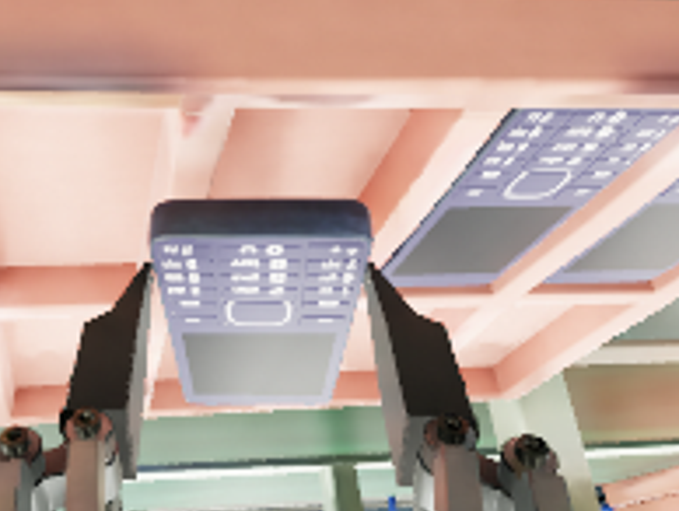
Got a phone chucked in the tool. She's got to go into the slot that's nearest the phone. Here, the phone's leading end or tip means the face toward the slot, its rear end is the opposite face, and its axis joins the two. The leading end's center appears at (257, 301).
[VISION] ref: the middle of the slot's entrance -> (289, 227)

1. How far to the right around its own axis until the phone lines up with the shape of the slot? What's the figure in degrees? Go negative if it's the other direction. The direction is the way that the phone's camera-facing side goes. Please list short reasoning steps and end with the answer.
Across its leading end, its midline runs from (177, 301) to (338, 301)
Matched to the slot, that would run from (177, 294) to (336, 307)
So it's rolled about 11° to the left
Final answer: 11
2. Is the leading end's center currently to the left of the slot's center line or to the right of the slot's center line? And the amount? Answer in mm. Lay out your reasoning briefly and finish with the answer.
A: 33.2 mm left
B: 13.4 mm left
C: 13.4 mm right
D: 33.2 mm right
Leading end at (257, 301), slot at (289, 227)
Gap along the axis ≈ 25.0 mm
Pushed straight in, it lands at (248, 230)
Its miss has a component of 40.5 px to the left
Scale that way ≈ 3.02 px/mm
Offset = 40.5 / 3.02 = 13.4 mm
Final answer: B
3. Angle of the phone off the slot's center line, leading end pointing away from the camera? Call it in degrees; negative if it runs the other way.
4
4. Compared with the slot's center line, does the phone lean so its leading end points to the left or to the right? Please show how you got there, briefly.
Leading end at (257, 301)
10 mm back along its center line: (258, 330)
If it were straight, that would be at (261, 331)
The difference has a component of 3.1 px to the left
At about 3.23 px/mm, that's 3.1 / 3.23 = 1.0 mm
Its rear end leans asin(1.0 / 10) = 6° that way, so its leading end points to the right
Final answer: right
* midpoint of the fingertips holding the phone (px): (259, 270)
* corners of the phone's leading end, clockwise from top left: (156, 193), (363, 191), (323, 371), (191, 370)
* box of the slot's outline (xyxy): [171, 105, 471, 305]
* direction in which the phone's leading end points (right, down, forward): [0.03, -0.85, 0.53]
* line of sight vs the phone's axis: 66°
